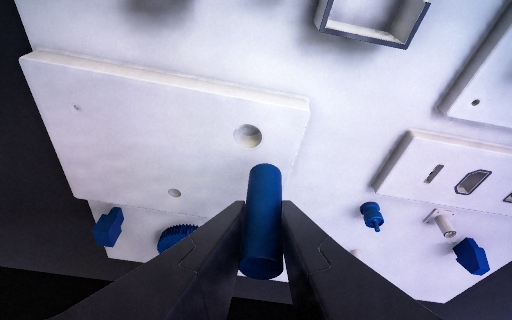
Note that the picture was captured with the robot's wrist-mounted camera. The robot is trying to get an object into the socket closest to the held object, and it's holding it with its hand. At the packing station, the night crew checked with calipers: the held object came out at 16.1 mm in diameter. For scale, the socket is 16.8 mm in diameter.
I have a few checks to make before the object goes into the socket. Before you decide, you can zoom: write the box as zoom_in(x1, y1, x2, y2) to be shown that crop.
zoom_in(140, 70, 370, 300)
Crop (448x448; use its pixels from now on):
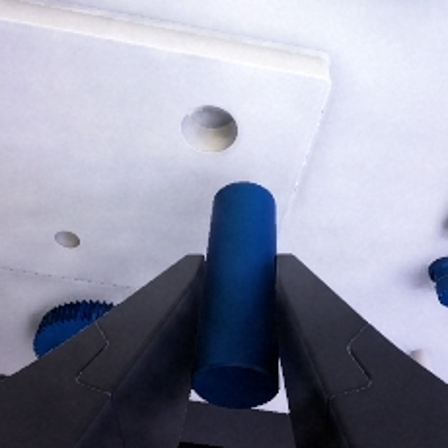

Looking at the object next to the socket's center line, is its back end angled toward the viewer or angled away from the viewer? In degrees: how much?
0°

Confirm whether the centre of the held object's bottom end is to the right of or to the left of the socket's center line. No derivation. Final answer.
right

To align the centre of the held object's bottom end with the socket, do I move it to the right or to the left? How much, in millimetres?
left, 11.4 mm
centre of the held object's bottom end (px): (244, 204)
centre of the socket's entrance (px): (209, 130)
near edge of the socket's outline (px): (210, 106)
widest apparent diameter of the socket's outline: 56 px
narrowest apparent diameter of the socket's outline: 46 px
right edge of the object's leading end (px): (275, 207)
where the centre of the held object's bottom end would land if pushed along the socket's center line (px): (246, 139)
